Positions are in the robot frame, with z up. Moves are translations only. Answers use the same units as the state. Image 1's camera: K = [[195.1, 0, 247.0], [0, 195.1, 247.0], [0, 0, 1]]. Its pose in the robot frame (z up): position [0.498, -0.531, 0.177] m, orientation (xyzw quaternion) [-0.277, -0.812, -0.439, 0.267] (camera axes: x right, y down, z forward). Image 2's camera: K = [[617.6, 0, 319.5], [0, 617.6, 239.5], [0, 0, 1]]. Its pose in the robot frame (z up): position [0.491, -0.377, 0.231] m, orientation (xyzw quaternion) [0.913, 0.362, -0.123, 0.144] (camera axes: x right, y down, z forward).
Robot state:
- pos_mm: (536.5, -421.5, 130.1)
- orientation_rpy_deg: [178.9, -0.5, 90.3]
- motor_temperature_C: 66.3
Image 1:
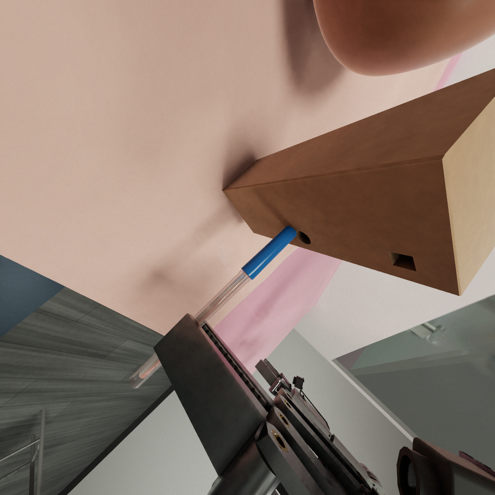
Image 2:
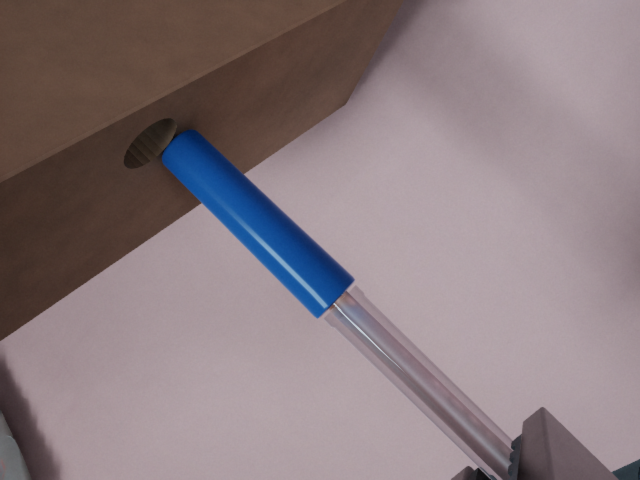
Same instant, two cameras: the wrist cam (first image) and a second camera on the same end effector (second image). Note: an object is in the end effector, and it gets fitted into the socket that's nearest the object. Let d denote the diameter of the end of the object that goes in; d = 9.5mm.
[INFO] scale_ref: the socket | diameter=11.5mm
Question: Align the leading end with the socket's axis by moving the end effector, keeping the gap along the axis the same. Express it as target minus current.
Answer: (0.0, 0.4, 8.6)
